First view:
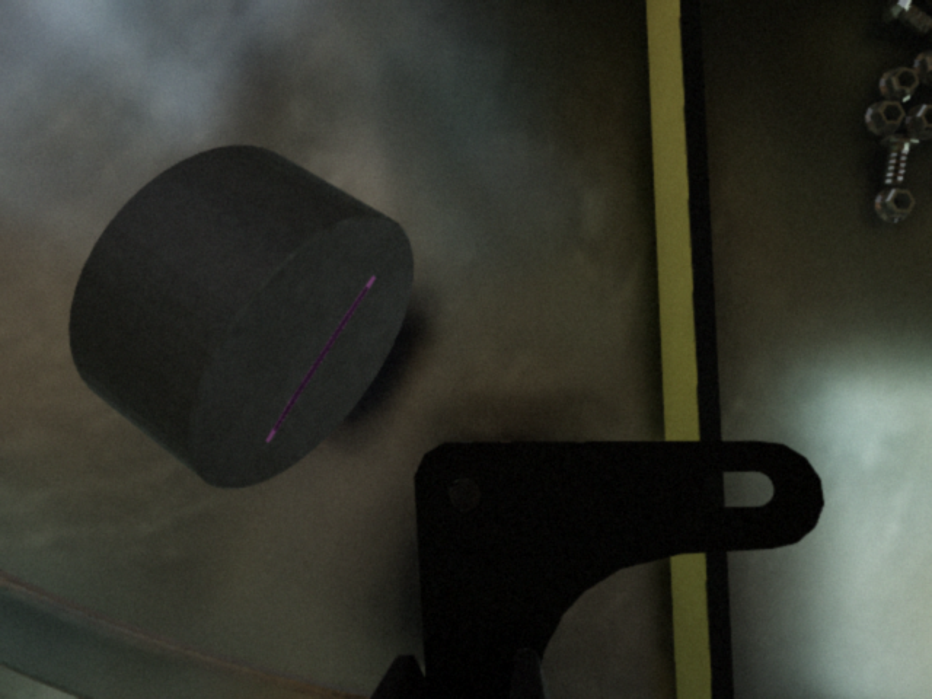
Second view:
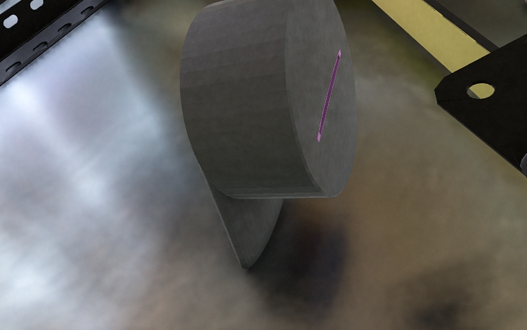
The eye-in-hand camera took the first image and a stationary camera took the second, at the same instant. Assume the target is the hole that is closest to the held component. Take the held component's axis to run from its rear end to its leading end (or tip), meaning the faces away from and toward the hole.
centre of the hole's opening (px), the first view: (320, 358)
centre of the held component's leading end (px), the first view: (424, 454)
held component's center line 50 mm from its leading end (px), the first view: (617, 645)
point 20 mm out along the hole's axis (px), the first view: (394, 408)
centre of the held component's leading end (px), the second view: (434, 89)
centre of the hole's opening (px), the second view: (330, 90)
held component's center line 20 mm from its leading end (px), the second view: (518, 90)
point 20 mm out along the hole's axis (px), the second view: (396, 82)
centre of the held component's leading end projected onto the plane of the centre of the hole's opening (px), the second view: (328, 102)
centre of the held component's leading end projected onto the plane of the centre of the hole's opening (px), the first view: (311, 376)
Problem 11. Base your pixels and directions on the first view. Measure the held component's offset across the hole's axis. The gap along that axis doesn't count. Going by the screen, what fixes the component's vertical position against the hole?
Bring it higher
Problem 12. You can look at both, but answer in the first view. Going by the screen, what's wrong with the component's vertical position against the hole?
It's low
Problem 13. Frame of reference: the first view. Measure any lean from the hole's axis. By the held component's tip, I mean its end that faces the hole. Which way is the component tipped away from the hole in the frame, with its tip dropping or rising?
rising
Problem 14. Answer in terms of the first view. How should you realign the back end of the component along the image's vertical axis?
Tilt it up
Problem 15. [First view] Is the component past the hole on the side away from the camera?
Yes
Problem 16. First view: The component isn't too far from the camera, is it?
Yes, it is.
